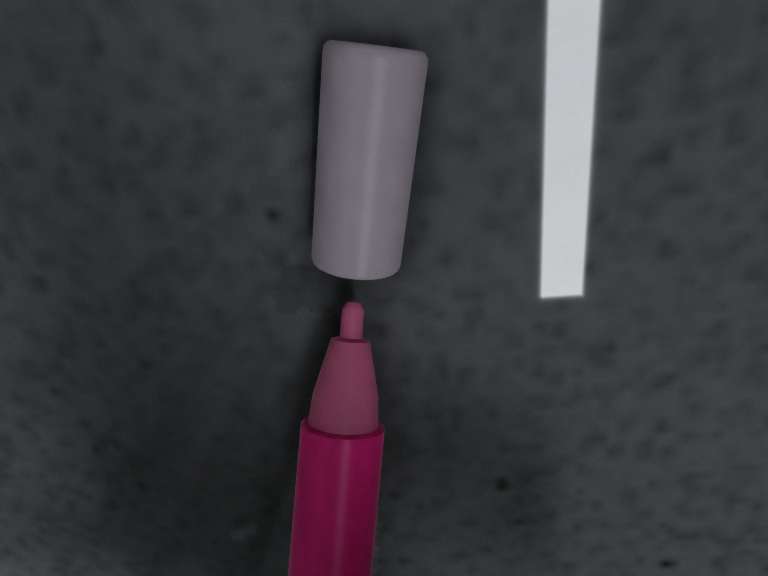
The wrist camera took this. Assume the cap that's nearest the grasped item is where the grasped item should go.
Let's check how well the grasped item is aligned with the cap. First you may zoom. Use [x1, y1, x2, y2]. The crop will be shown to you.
[250, 170, 510, 430]
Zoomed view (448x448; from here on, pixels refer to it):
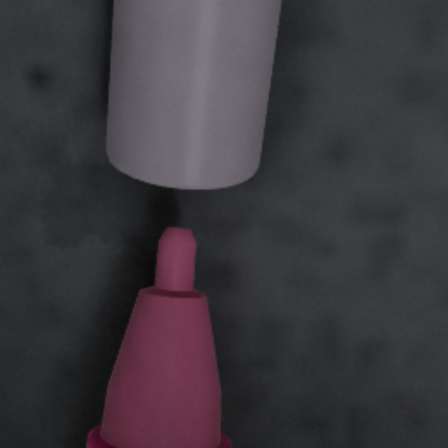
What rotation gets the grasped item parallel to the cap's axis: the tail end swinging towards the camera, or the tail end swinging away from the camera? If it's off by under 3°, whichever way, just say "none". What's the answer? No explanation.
away
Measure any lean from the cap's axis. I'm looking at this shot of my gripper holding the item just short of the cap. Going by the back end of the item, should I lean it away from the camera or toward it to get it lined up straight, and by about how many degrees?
Away from the camera, 23.1°
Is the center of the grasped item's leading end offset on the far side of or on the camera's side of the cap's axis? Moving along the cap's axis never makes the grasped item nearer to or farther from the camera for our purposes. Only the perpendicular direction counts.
camera's side
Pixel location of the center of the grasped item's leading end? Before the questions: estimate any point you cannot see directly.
(178, 228)
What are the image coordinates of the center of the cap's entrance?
(183, 158)
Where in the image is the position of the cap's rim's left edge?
(114, 151)
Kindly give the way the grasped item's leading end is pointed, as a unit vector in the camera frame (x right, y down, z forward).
[0.09, -1.00, -0.03]
